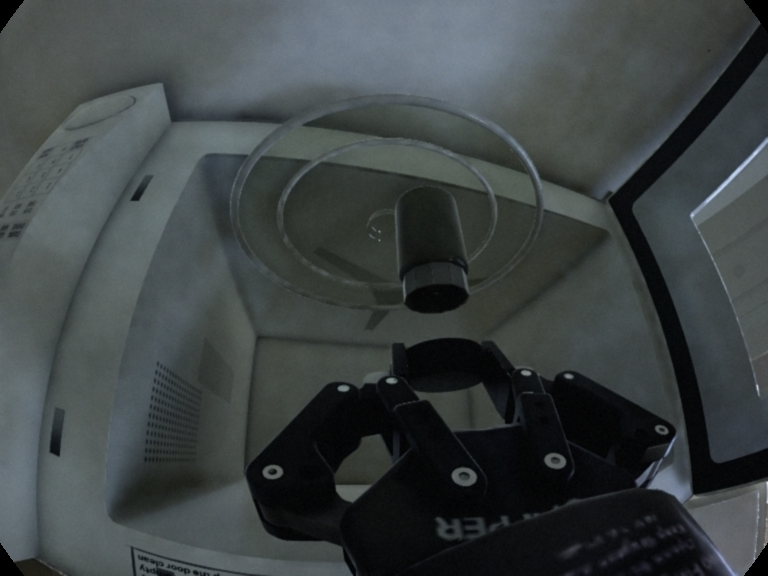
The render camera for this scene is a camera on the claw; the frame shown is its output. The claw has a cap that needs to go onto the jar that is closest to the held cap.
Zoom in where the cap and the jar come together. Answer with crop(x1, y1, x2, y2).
crop(350, 230, 530, 410)
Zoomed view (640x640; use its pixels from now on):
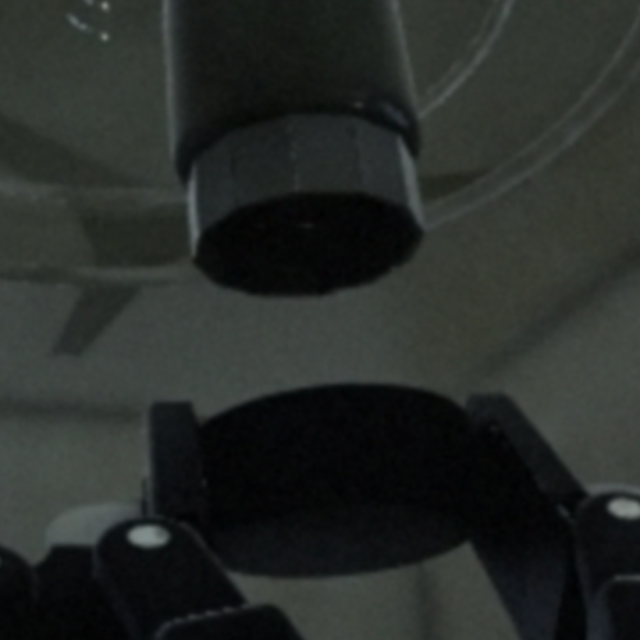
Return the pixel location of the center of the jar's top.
[308, 249]
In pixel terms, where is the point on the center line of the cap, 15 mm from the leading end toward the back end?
[337, 531]
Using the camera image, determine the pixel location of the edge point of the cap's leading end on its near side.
[324, 379]
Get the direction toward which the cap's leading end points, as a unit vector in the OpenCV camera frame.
[0.00, -0.84, 0.54]
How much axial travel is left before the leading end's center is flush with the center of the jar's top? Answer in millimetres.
30.1 mm
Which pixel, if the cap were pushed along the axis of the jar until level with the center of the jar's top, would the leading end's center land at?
[311, 256]
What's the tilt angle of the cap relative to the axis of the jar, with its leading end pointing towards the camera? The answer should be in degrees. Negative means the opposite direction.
-3.1
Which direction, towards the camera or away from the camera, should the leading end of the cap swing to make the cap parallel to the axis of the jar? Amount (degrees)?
towards, 3.1°
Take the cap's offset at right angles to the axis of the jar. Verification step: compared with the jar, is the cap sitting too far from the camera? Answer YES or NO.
YES
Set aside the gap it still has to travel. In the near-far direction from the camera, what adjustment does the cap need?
Move it nearer the camera.
